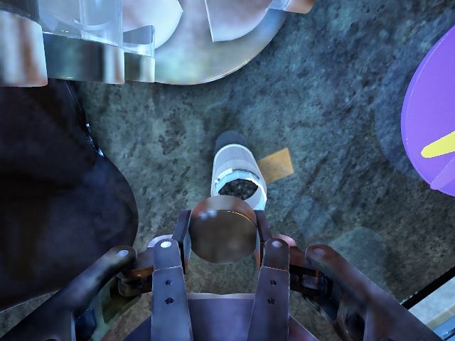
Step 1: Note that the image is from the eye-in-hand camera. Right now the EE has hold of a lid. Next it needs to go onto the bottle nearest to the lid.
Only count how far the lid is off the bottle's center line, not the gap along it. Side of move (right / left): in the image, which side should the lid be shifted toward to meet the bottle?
Right

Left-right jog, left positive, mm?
-12.5 mm

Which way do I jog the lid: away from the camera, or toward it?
toward

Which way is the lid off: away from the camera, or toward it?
away

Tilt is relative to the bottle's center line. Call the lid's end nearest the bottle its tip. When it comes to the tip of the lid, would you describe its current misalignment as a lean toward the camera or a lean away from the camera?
Toward
